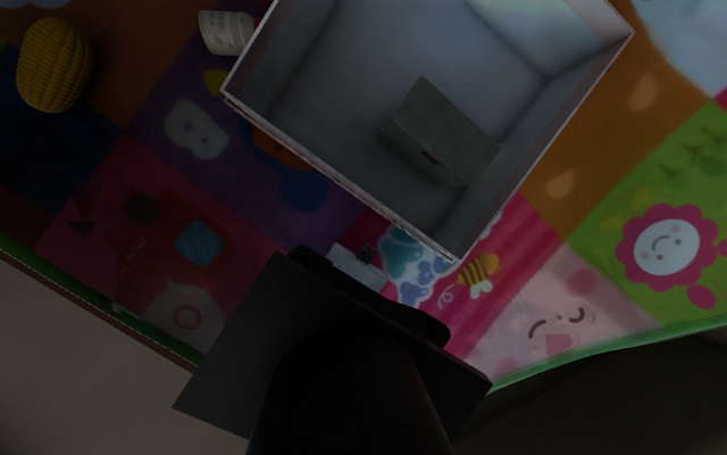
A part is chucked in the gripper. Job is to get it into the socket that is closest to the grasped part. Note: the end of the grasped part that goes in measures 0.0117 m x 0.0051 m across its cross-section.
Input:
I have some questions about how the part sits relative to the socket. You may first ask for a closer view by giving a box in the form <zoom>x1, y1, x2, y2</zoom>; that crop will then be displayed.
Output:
<zoom>310, 120, 520, 330</zoom>
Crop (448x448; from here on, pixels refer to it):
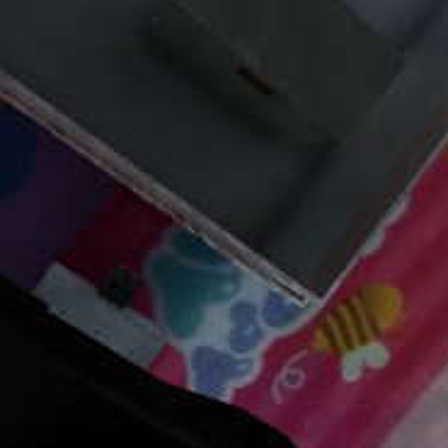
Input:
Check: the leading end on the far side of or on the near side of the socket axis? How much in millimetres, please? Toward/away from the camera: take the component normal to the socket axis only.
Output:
Can't tell exactly from this view: probably between 4 mm to the near side and 7 mm to the far side. I'd look again from closer, or from another side.
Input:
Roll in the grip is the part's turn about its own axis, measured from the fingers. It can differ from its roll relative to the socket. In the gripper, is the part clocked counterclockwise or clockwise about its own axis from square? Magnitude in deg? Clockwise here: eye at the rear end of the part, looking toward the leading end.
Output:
Can't tell exactly from this view: probably between 13° clockwise and 22° counterclockwise. I'd look again from closer, or from another side.
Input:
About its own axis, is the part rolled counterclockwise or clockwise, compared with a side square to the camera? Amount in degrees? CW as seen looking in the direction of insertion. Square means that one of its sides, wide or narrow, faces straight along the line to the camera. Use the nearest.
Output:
Unclear from this view: probably between 32° clockwise and 3° counterclockwise. I'd look again from closer, or from another side.
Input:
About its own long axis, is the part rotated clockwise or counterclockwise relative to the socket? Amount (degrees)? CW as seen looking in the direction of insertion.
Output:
Hard to tell from this view: probably between 19° clockwise and 16° counterclockwise. A closer look or another angle would help.
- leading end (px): [129, 271]
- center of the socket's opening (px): [255, 82]
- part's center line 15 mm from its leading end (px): [106, 304]
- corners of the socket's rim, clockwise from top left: [234, 70], [243, 66], [277, 94], [266, 96]
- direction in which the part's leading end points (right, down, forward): [0.56, -0.82, -0.08]
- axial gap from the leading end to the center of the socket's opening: 79 mm
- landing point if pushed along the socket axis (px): [262, 89]
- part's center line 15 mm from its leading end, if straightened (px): [105, 304]
